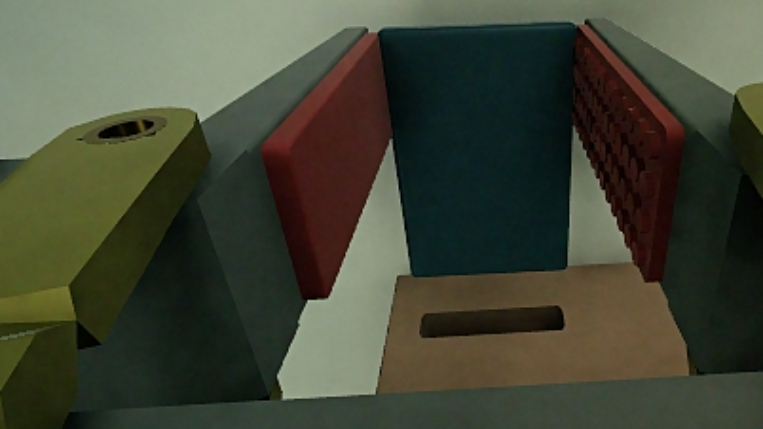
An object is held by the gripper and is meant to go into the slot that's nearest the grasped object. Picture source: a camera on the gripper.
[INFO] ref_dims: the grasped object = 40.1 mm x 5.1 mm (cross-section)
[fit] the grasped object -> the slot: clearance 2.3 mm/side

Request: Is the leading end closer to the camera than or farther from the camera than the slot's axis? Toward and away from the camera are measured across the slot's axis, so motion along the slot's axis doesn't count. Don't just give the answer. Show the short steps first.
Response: Leading end at (489, 270), slot at (492, 321)
Gap along the axis ≈ 31.8 mm
Pushed straight in, it lands at (494, 349)
Its miss has a component of 27.9 px closer to the camera
Scale that way ≈ 2.72 px/mm
Offset = 27.9 / 2.72 = 10.3 mm
Answer: Closer

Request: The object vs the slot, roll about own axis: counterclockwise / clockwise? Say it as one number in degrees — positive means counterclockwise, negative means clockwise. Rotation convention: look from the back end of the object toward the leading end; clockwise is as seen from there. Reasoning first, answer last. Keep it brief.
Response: Across its leading end, its midline runs from (412, 273) to (566, 266)
Matched to the slot, that would run from (411, 274) to (566, 265)
So it's rolled about 0°
Answer: 0

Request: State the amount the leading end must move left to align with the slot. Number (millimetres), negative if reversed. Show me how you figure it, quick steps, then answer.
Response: Leading end at (489, 270), slot at (492, 321)
Gap along the axis ≈ 31.8 mm
Pushed straight in, it lands at (494, 349)
Its miss has a component of 0.4 px right
Scale that way ≈ 3.31 px/mm
Offset = 0.4 / 3.31 = 0.1 mm
Answer: +0.1

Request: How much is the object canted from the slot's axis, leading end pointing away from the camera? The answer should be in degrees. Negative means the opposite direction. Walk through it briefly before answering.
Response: Leading end at (489, 270)
50 mm back along its center line: (479, 83)
If it were straight, that would be at (479, 91)
The difference has a component of 9.0 px farther from the camera
At about 1.91 px/mm, that's 9.0 / 1.91 = 4.7 mm
Its back end leans asin(4.7 / 50) = 5° that way, so its leading end points closer to the camera
Answer: -5
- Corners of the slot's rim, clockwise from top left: (421, 313), (561, 305), (566, 329), (418, 338)
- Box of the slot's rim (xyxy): [418, 305, 566, 338]
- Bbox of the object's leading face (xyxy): [410, 260, 568, 280]
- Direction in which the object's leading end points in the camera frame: [0.03, 0.89, 0.45]
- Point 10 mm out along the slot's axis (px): (491, 299)
